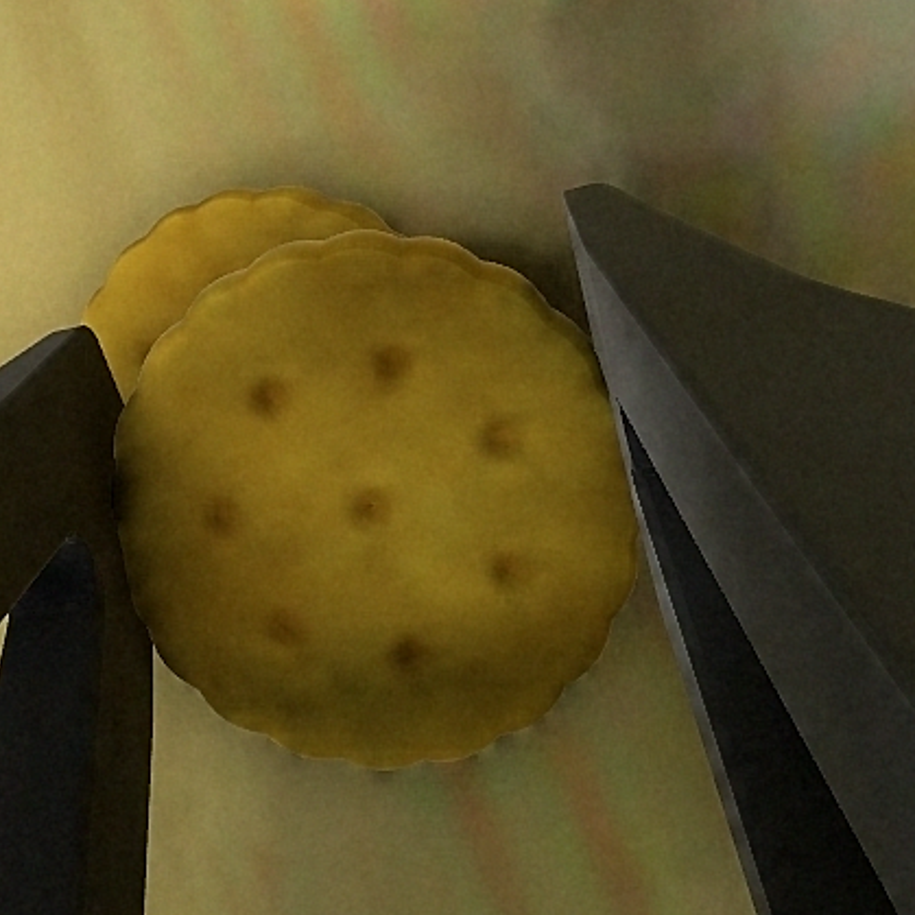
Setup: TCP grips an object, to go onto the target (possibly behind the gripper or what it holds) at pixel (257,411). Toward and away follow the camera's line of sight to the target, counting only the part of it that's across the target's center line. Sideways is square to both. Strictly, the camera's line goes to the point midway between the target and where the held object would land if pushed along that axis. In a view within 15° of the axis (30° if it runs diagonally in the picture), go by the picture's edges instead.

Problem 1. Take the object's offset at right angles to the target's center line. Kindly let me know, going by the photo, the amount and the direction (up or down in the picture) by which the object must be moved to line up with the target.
Up, 8.5 mm
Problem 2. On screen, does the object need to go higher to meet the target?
Yes
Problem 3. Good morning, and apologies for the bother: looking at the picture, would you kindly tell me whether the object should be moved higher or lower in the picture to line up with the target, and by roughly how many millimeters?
Higher, by 8.5 mm
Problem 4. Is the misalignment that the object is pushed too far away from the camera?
No
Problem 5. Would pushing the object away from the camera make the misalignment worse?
No
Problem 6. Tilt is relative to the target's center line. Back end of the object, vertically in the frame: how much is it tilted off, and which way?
11°, down
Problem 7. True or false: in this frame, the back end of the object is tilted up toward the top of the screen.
False
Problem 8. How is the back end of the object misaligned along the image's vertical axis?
Tilted down
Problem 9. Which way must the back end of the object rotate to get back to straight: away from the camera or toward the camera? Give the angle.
Away from the camera, 10°
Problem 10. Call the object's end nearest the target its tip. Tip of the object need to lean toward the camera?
Yes
